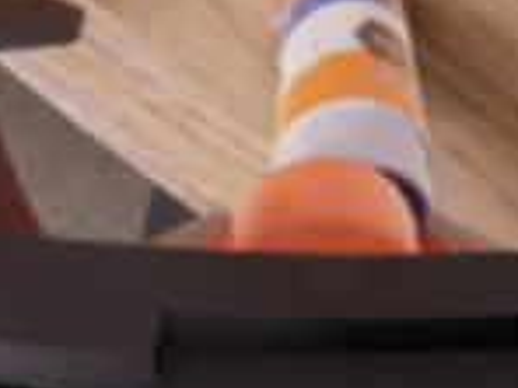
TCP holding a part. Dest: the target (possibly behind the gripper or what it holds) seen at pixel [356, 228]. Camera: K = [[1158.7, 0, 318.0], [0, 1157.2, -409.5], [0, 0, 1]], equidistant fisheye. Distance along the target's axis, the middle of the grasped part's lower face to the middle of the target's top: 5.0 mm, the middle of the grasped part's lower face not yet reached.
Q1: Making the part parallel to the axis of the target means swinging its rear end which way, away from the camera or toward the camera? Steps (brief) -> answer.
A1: Leading end at (324, 237)
10 mm back along its center line: (324, 264)
If it were straight, that would be at (324, 273)
The difference has a component of 9.4 px toward the camera
At about 5.49 px/mm, that's 9.4 / 5.49 = 1.7 mm
Its rear end leans asin(1.7 / 10) = 10° that way, so its leading end points away from the camera
Answer: away

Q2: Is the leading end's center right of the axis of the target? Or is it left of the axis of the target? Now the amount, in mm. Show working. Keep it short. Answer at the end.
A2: Leading end at (324, 237), target at (356, 228)
Gap along the axis ≈ 5.0 mm
Pushed straight on, it lands at (324, 220)
Its miss has a component of 32.5 px left
Scale that way ≈ 6.54 px/mm
Offset = 32.5 / 6.54 = 5.0 mm
Answer: left, 5.0 mm

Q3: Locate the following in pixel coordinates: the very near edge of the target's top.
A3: (354, 161)

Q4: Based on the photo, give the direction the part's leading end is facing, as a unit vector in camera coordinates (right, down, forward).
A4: [0.00, 0.15, 0.99]

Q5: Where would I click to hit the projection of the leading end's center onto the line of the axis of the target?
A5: (358, 245)
